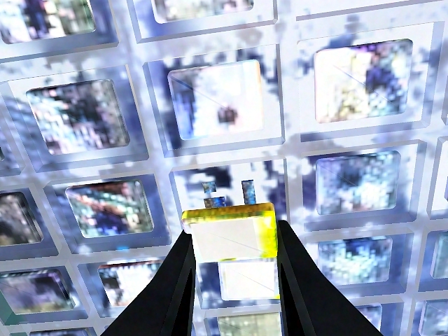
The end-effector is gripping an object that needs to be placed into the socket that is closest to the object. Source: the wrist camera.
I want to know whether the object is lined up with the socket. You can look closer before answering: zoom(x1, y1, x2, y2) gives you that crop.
zoom(100, 86, 350, 336)
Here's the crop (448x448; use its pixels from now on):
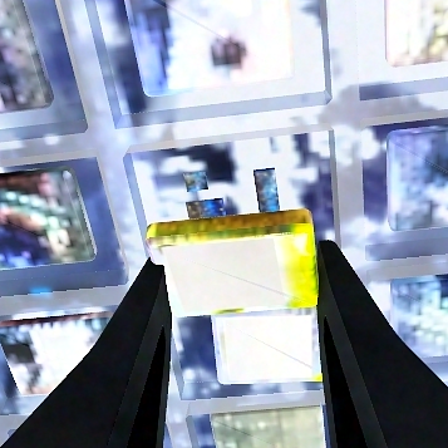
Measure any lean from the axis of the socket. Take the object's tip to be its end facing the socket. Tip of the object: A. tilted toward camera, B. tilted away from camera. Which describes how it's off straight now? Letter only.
A
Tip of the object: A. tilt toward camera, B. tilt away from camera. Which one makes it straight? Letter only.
B
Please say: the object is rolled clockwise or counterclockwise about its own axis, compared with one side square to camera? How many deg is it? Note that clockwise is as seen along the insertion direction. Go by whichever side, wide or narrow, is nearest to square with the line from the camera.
counterclockwise, 8.3°
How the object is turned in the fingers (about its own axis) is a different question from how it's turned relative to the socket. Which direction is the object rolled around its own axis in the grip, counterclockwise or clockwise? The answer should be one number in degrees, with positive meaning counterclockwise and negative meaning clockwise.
7.0
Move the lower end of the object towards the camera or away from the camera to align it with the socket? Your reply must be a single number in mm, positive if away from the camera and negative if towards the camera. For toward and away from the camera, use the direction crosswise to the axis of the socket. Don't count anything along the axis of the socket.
0.2
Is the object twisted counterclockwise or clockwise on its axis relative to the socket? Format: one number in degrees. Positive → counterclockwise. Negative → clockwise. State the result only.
1.1
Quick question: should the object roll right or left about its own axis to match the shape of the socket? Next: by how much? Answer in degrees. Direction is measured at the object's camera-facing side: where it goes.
right, 1.1°
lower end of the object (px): (236, 255)
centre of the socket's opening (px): (236, 211)
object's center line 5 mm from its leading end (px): (236, 275)
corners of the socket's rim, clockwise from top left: (120, 153), (334, 129), (342, 264), (152, 282)
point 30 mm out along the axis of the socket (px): (237, 301)
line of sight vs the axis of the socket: 34.3°
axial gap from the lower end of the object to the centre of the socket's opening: 16.5 mm
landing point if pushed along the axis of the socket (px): (236, 210)
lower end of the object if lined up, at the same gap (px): (237, 256)
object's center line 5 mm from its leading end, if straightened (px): (236, 271)
